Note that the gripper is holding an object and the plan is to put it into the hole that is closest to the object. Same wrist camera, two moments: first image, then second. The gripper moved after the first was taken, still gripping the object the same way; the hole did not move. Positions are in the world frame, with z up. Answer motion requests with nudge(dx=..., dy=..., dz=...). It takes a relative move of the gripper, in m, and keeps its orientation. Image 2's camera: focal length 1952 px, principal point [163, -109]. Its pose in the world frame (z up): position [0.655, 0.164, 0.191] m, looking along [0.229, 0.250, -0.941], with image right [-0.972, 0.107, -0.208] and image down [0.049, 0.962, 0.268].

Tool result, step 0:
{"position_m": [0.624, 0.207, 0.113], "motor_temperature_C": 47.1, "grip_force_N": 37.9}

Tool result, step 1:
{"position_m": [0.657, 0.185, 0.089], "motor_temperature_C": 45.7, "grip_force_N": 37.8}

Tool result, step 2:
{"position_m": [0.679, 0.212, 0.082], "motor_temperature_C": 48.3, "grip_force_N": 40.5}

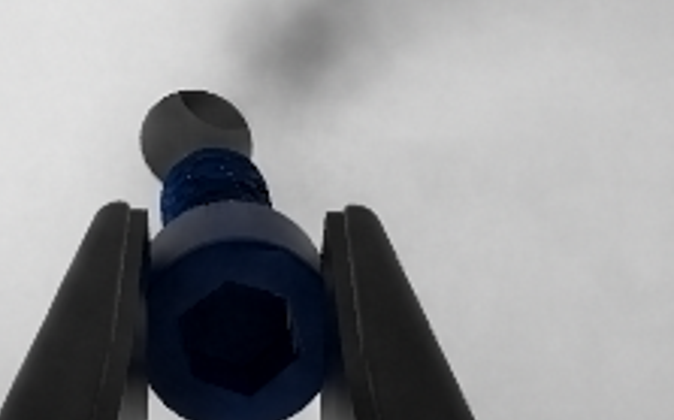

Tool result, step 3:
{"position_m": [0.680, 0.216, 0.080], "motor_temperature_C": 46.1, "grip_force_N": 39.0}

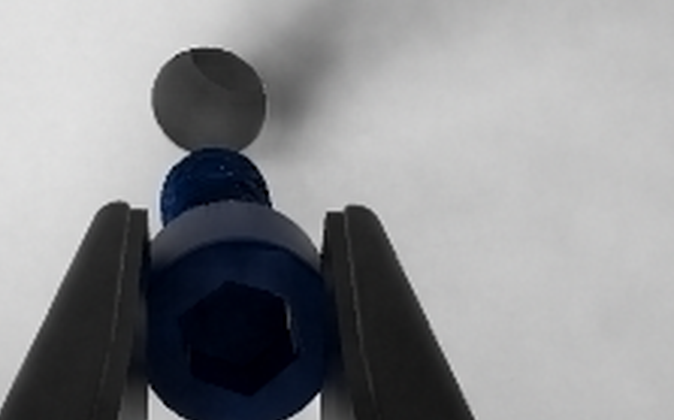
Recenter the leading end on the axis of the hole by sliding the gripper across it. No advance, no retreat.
nudge(dx=0.001, dy=-0.005, dz=0.000)

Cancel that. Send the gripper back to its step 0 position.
nudge(dx=-0.056, dy=-0.009, dz=0.033)
